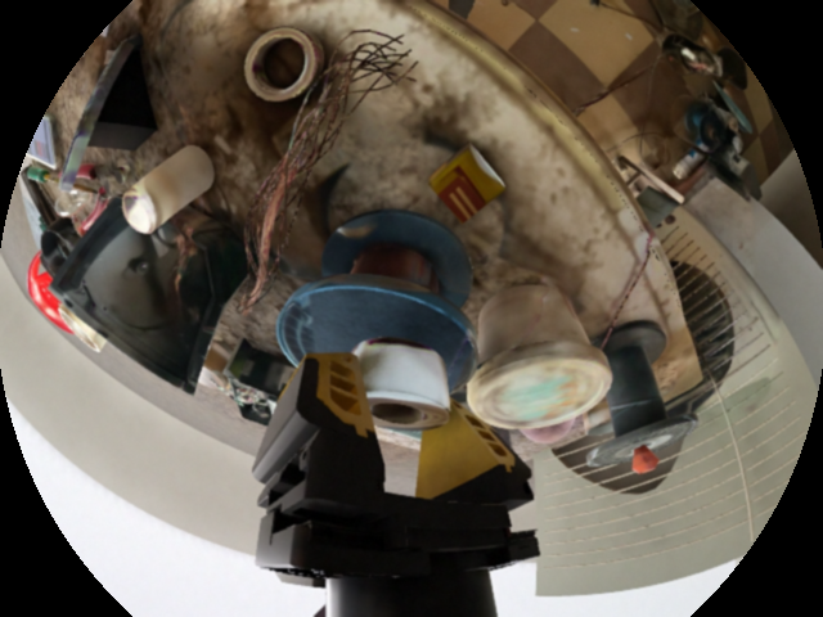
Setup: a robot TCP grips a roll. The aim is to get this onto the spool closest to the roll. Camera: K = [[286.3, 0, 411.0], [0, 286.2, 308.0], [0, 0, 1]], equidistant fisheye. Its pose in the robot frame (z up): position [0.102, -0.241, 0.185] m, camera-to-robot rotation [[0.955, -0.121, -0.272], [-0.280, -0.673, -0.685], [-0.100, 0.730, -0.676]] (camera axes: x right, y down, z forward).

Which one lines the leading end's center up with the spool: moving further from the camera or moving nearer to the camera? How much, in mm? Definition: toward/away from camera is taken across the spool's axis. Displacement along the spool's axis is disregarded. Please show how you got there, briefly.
Leading end at (397, 365), spool at (374, 359)
Gap along the axis ≈ 14.6 mm
Pushed straight on, it lands at (400, 344)
Its miss has a component of 19.5 px nearer to the camera
Scale that way ≈ 0.9 px/mm
Offset = 19.5 / 0.9 = 21.7 mm
Answer: 21.7 mm further

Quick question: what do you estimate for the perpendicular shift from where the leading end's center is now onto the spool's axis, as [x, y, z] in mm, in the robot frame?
[-22.2, -13.4, 0.0]

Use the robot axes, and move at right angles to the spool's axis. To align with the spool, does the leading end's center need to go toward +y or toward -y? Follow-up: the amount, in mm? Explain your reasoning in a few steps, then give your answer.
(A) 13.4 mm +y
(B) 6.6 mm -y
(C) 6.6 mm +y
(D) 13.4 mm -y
Move to the right ≈ -14.1 mm, along [0.90, -0.44, 0.00]
Move further from the camera ≈ 21.8 mm, along [-0.44, -0.90, 0.00]
y: -14.1 × -0.44 + 21.8 × -0.9 = -13.4 mm
Answer: D

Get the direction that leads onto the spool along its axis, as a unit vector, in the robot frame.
[0.00, 0.00, -1.00]

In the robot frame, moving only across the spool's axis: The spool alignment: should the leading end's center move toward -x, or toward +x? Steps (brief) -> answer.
Move to the right ≈ -14.1 mm, along [0.90, -0.44, 0.00]
Move further from the camera ≈ 21.8 mm, along [-0.44, -0.90, 0.00]
x: -14.1 × 0.9 + 21.8 × -0.44 = -22.3 mm
Answer: -x
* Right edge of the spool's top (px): (470, 375)
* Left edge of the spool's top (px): (282, 339)
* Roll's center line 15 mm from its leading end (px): (393, 389)
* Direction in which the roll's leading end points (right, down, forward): [0.11, -0.73, 0.68]
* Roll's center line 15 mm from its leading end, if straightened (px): (394, 389)
